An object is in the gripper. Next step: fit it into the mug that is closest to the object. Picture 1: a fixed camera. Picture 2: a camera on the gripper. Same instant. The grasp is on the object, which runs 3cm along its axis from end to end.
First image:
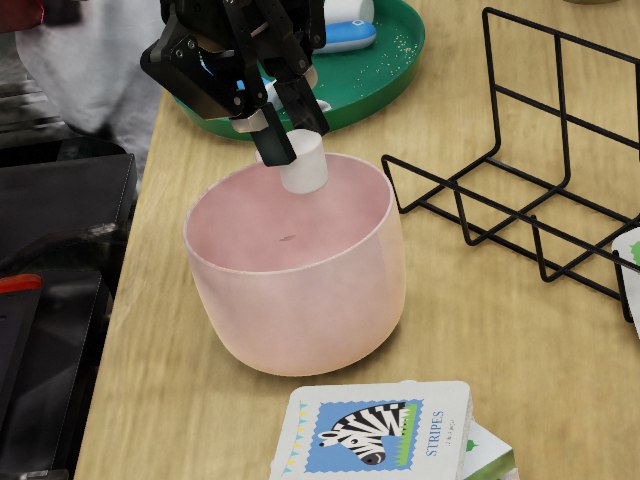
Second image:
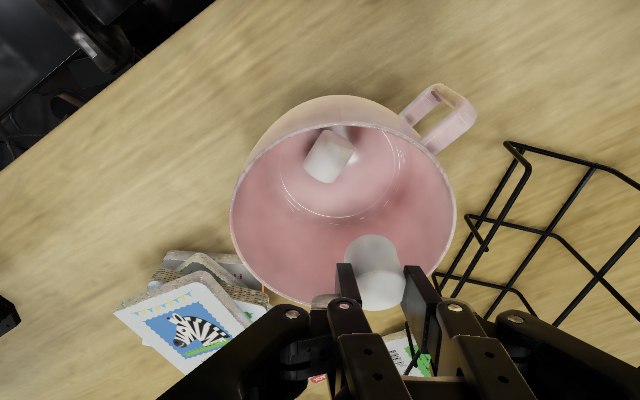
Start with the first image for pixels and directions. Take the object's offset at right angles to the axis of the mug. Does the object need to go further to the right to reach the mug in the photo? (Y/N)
N
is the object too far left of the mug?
no
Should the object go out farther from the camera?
No
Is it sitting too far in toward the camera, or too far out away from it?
Too far out away from it
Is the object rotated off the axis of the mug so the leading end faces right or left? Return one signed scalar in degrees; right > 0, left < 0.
-2
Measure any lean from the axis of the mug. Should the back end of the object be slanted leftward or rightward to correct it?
It should be slanted leftward.
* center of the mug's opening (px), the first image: [289, 216]
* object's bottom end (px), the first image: [305, 183]
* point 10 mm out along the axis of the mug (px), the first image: [285, 202]
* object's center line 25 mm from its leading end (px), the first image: [298, 147]
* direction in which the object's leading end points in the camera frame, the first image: [0.16, 0.83, 0.53]
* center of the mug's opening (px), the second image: [341, 227]
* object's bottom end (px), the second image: [368, 252]
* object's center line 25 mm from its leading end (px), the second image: [376, 286]
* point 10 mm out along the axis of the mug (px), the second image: [342, 238]
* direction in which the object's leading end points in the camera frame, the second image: [-0.02, -0.52, 0.86]
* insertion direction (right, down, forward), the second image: [0.01, -0.51, 0.86]
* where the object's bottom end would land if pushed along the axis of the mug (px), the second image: [366, 235]
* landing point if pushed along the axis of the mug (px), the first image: [310, 204]
